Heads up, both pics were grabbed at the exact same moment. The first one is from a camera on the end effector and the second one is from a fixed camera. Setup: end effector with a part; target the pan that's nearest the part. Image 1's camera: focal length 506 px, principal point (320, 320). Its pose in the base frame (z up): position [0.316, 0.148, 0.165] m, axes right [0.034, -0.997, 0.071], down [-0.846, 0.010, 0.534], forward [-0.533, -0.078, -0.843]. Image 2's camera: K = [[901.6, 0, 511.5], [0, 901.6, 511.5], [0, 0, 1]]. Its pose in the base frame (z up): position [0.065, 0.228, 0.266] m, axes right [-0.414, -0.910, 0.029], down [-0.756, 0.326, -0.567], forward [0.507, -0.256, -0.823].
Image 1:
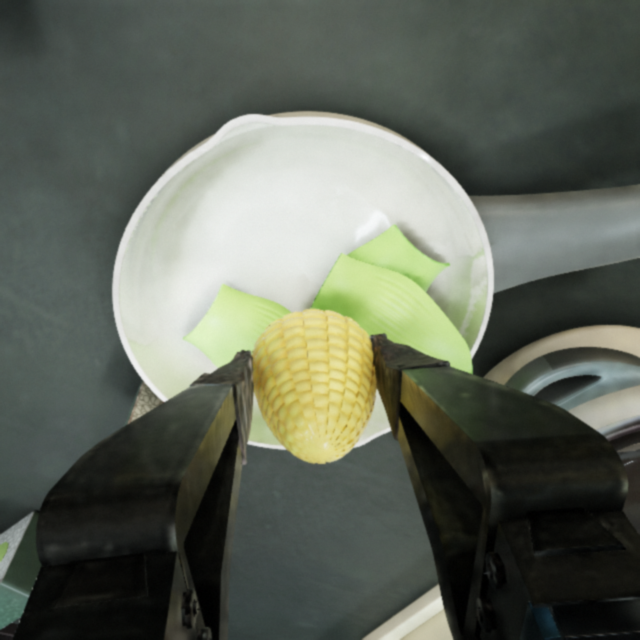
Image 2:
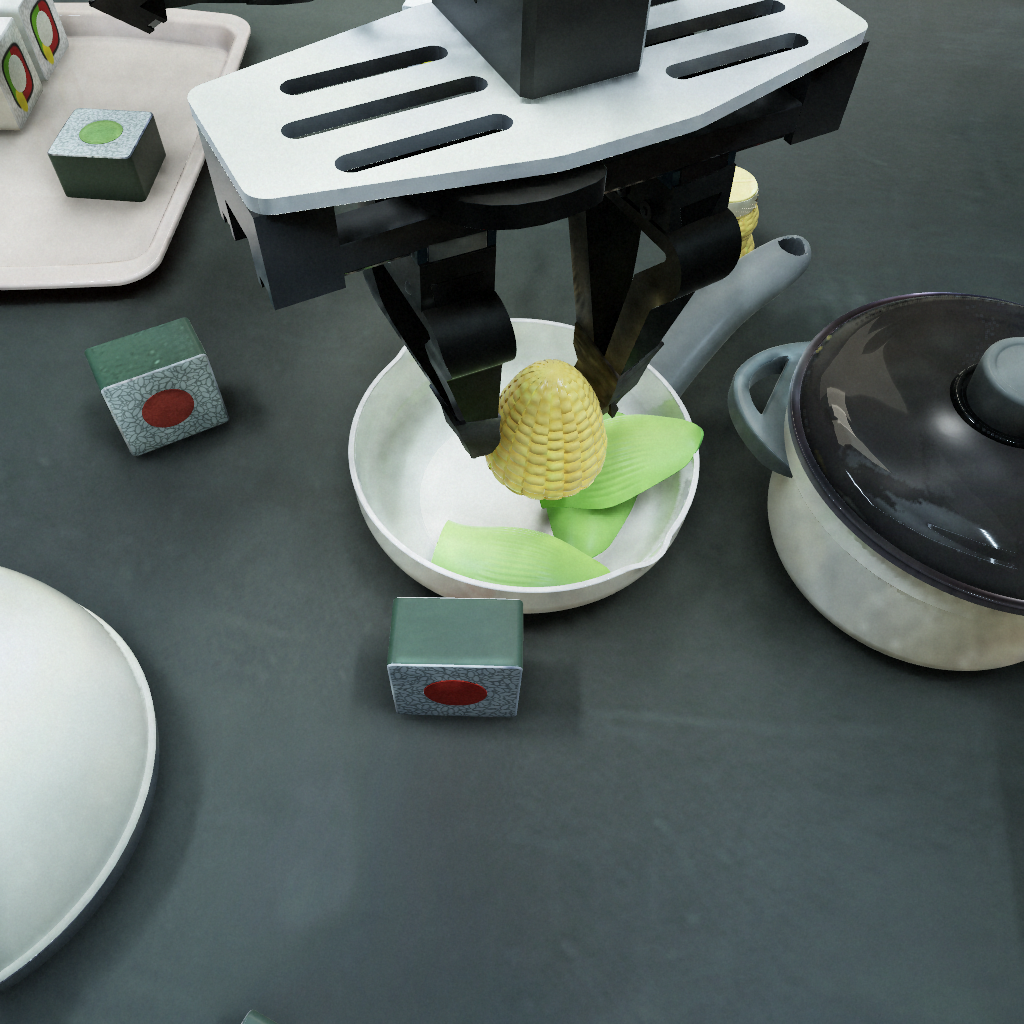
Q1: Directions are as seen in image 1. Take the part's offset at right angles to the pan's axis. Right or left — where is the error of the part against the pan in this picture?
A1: Right
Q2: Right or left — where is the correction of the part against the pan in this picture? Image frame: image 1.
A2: Left
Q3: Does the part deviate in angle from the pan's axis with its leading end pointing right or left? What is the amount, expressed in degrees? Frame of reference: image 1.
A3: 0°
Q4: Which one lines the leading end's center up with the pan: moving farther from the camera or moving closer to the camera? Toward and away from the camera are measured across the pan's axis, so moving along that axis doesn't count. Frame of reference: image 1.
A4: Closer
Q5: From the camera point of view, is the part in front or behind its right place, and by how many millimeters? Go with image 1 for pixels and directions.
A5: Behind, 11.5 mm
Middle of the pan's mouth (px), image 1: (307, 317)
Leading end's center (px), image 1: (313, 359)
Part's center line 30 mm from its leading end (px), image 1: (320, 428)
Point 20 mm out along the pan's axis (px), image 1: (310, 355)
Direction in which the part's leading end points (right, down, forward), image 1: [-0.07, -0.54, 0.84]
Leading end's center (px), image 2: (544, 453)
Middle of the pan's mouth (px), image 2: (523, 442)
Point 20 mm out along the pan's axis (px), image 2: (525, 402)
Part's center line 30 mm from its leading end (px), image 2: (550, 389)
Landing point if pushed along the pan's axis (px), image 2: (543, 465)
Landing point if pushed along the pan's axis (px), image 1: (312, 347)
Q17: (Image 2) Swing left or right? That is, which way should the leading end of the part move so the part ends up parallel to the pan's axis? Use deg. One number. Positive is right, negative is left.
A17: 0
